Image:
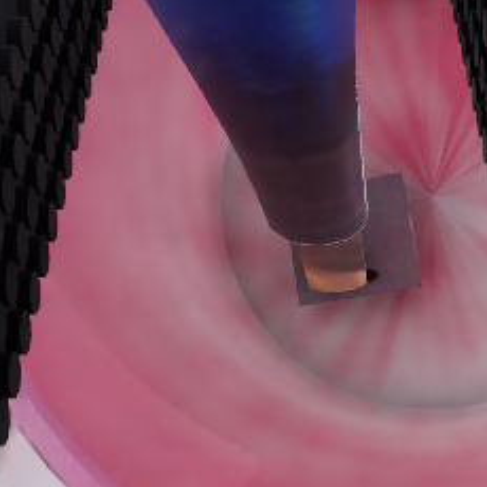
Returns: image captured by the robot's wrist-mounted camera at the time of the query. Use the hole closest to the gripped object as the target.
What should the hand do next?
Tilt the gripped object's back end 15° toward the bottom of the picture, pivoting on its leading end. Shift the gripped object 1.4 mm to the right and 2.7 mm toward the top of the picture. Then push it straight in.
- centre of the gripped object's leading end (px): (339, 287)
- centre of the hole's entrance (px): (348, 276)
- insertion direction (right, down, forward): [-0.01, 0.10, 0.99]
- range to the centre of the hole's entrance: 27.2 cm

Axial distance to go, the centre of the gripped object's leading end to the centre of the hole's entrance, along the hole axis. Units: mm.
Can't tell exactly when looking along the axis: roughly 0 to 20 mm. A side view would settle it.
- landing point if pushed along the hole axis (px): (342, 287)
